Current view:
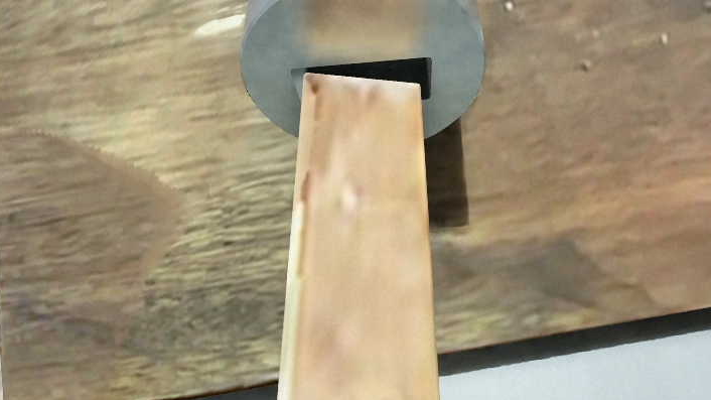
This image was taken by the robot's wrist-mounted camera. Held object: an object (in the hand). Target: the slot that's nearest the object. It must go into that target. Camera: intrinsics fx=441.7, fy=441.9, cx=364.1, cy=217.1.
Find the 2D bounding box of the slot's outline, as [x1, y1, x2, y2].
[289, 56, 432, 108]

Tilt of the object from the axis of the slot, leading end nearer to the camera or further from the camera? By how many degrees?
1° nearer

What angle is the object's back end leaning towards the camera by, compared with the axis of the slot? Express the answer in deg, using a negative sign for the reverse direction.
-1

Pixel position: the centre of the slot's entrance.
[363, 84]

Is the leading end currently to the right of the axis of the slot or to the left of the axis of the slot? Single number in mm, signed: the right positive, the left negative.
0

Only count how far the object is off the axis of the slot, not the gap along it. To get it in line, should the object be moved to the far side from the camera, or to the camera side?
To the far side from the camera, 5 mm.

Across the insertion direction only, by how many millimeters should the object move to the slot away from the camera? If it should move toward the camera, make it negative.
+5 mm

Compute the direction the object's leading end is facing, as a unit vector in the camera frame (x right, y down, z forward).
[0.00, -0.91, 0.42]

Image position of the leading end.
[361, 87]

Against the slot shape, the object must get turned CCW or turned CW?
CCW

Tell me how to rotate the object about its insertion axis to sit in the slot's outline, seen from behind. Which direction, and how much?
Counterclockwise, 14 degrees

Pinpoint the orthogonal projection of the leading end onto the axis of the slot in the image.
[363, 105]

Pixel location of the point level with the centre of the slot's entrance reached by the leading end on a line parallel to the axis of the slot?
[361, 65]

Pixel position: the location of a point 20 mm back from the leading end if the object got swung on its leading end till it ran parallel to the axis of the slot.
[361, 185]

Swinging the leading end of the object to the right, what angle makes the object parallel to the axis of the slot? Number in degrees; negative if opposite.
-1

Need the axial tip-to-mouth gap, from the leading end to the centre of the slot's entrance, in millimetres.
5

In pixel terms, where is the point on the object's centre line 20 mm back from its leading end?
[360, 186]
